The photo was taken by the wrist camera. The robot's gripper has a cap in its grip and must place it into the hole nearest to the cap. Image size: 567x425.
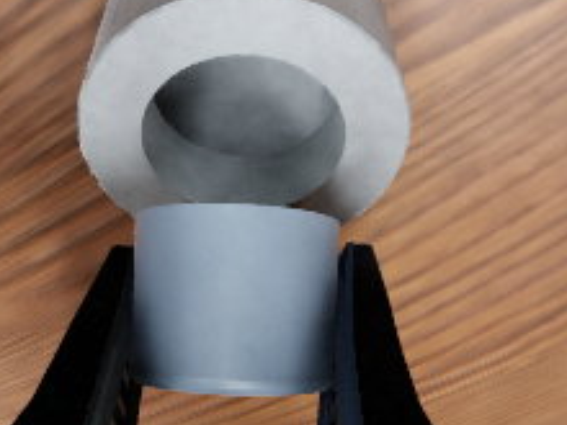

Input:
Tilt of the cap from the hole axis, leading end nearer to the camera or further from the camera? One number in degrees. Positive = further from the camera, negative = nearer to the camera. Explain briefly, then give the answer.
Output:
If it were straight, the cap would be seen about 46° from end-on
It's seen about 81° from end-on
Its back end leans 81 - 46 = 35° further from the camera, so its leading end points nearer to the camera
Final answer: -35
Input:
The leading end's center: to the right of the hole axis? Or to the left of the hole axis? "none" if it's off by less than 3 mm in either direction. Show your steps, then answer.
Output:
Leading end at [237, 221], hole at [243, 139]
Gap along the axis ≈ 20.6 mm
Pushed straight in, it lands at [239, 138]
Its miss has a component of 4.0 px to the left
Scale that way ≈ 5.61 px/mm
Offset = 4.0 / 5.61 = 0.7 mm
Final answer: none
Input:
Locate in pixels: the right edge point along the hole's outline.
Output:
[345, 141]
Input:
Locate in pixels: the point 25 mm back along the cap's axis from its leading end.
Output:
[230, 379]
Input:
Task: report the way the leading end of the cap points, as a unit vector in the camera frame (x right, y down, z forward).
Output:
[0.04, -0.94, 0.32]
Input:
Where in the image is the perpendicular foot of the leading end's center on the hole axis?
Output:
[241, 223]
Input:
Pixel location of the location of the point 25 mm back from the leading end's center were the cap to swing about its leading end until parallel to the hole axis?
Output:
[234, 351]
